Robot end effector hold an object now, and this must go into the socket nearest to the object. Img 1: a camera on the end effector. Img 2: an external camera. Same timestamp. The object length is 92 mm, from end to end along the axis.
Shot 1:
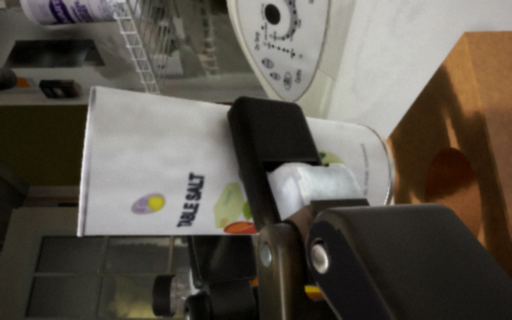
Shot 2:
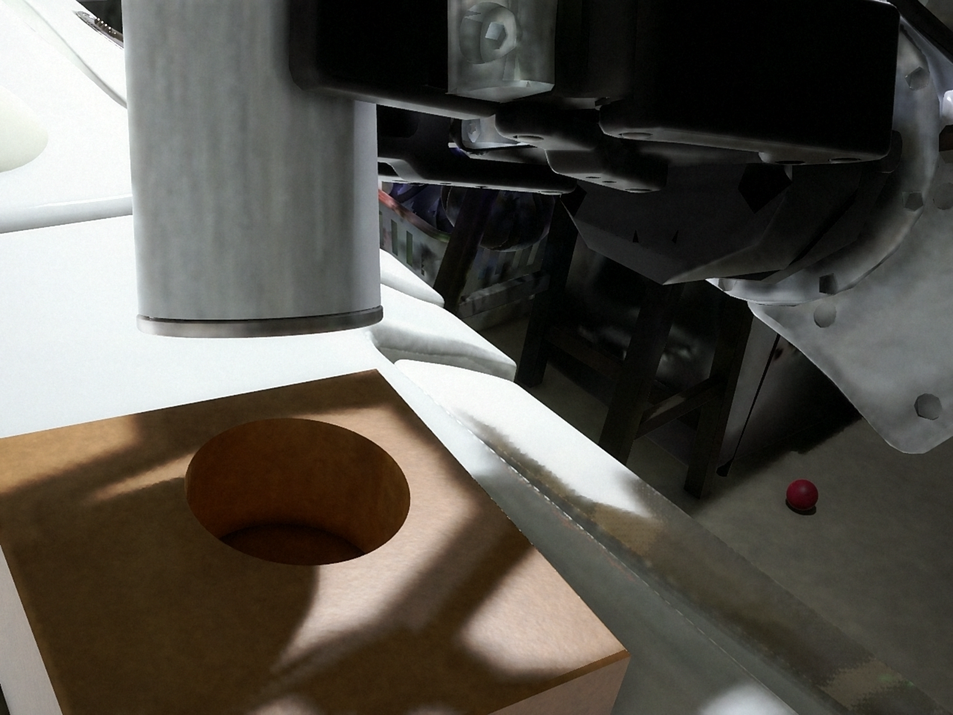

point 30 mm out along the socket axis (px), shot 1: (367, 204)
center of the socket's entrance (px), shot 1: (448, 203)
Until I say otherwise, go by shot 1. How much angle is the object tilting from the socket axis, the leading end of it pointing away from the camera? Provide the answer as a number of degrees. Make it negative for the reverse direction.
26
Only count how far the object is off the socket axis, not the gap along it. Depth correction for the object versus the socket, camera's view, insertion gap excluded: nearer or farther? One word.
farther
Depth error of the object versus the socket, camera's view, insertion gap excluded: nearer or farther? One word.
nearer
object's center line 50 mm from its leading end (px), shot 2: (247, 18)
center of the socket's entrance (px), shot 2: (299, 485)
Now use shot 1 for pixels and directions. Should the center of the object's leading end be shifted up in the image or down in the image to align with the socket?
down
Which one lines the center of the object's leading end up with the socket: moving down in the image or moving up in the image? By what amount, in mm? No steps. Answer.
down, 9.3 mm
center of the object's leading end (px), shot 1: (354, 179)
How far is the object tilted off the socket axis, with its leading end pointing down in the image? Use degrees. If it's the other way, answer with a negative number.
4
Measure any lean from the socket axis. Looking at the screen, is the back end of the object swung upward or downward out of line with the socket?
upward
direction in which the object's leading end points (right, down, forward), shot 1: [0.91, 0.09, 0.42]
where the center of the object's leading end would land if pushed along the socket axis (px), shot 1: (448, 178)
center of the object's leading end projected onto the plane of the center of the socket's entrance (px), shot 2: (249, 483)
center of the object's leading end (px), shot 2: (262, 324)
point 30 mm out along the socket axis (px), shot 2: (315, 351)
